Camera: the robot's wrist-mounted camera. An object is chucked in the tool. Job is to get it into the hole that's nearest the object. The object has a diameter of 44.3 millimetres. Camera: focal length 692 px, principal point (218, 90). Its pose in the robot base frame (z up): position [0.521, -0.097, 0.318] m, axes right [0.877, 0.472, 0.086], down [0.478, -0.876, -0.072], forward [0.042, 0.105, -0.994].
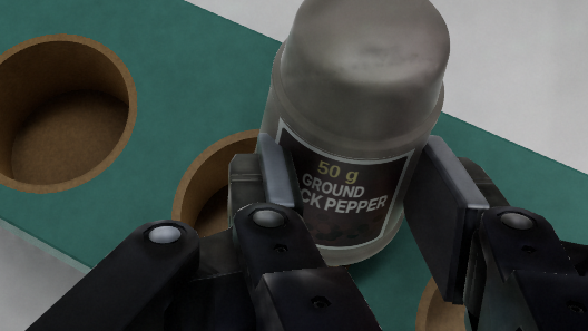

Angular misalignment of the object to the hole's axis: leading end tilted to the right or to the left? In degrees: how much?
left, 1°
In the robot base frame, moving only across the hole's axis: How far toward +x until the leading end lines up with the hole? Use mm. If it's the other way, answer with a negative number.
-12.2
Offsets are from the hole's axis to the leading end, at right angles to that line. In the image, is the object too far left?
No
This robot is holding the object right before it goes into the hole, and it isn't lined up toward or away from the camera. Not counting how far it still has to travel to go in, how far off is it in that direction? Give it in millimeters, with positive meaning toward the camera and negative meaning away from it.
-8.2 mm
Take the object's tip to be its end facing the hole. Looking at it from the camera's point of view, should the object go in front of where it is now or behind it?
front
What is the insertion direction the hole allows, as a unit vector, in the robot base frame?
[0.28, -0.25, -0.93]
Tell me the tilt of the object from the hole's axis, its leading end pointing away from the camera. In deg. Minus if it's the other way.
-13
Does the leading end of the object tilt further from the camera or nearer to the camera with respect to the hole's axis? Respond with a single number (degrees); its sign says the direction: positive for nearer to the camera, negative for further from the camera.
+13
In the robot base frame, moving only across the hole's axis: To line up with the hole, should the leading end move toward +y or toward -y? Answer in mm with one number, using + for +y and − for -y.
-11.6
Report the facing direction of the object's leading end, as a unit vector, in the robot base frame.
[0.30, -0.46, -0.84]
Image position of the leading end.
(323, 191)
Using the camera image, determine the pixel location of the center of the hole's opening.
(265, 216)
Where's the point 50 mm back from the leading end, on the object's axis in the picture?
(357, 81)
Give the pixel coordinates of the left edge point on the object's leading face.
(246, 174)
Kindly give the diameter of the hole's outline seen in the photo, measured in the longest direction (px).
171 px
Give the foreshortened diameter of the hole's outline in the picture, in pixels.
166 px
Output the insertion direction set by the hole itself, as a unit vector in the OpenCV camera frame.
[0.04, 0.42, 0.91]
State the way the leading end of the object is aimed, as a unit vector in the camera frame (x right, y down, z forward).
[-0.03, 0.60, 0.80]
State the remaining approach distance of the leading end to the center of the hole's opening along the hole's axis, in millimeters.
Unclear when looking along the axis: probably 0 to 14 mm. A look from the side would help.
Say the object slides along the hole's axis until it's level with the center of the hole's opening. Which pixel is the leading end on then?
(321, 200)
